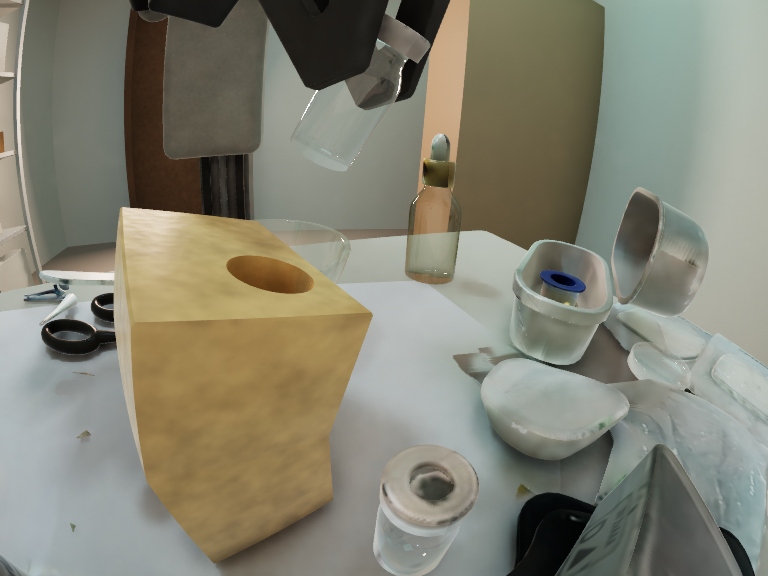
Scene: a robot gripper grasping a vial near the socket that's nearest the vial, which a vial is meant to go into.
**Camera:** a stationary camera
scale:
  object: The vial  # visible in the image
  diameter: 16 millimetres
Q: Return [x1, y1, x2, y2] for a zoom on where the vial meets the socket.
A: [140, 0, 520, 380]
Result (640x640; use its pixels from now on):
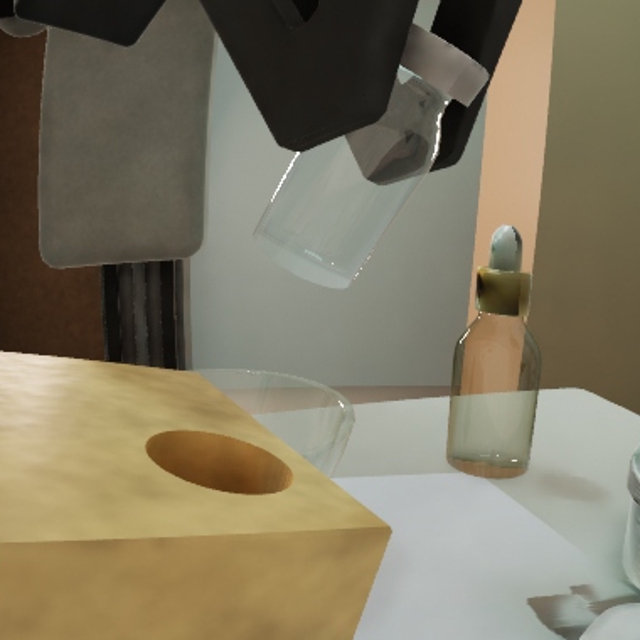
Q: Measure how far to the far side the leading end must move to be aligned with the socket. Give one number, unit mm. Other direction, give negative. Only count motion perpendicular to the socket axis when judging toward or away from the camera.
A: -6
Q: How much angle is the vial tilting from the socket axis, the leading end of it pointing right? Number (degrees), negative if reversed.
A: -11
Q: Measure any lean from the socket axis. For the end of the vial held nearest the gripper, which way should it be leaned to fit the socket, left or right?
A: left
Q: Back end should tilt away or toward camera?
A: away
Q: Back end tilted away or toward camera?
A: toward
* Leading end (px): (304, 254)
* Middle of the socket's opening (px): (220, 459)
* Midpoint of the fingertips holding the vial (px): (374, 157)
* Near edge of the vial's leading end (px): (294, 274)
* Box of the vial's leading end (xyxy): [252, 224, 354, 288]
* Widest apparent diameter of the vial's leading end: 113 px
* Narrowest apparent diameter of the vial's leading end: 40 px
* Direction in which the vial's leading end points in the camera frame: [-0.54, 0.64, 0.55]
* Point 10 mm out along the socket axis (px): (237, 391)
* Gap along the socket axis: 30 mm
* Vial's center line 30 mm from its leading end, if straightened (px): (376, 64)
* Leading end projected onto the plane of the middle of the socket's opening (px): (246, 451)
